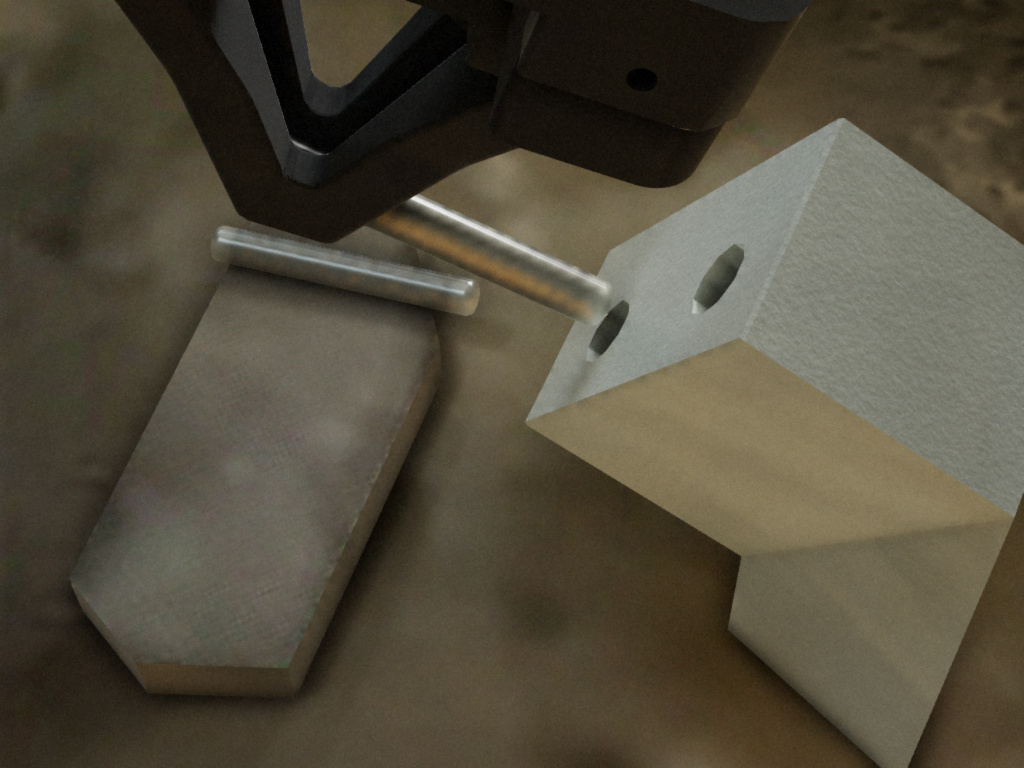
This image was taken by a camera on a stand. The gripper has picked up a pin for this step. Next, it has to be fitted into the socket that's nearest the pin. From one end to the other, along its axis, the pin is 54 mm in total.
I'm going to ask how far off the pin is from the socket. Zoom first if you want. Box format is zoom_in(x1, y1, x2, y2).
zoom_in(430, 140, 690, 400)
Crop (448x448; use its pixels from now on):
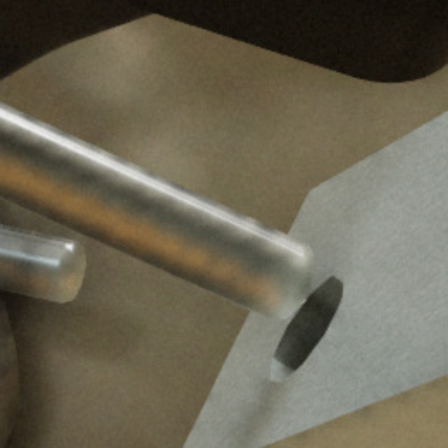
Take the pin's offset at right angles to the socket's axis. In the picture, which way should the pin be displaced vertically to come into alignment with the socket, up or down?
Down
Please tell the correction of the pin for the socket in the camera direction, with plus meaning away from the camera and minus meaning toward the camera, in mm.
-2 mm
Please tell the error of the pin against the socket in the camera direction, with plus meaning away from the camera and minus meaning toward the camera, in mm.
+2 mm
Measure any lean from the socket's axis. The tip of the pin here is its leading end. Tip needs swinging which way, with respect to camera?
Toward the camera.
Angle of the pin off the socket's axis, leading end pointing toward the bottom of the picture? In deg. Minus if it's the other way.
-7.7
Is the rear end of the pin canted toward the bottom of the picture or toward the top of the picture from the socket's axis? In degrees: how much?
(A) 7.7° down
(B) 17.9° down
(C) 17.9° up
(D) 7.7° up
A
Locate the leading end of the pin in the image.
[300, 287]
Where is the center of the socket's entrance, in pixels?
[306, 328]
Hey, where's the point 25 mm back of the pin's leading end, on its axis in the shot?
[43, 170]
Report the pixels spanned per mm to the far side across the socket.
3.2
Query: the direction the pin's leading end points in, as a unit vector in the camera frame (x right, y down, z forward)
[0.87, 0.37, 0.33]
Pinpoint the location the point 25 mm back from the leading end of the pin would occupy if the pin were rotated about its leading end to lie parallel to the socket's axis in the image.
[57, 131]
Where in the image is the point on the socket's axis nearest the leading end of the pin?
[288, 317]
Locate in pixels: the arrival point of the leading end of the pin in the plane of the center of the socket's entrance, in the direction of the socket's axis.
[317, 298]
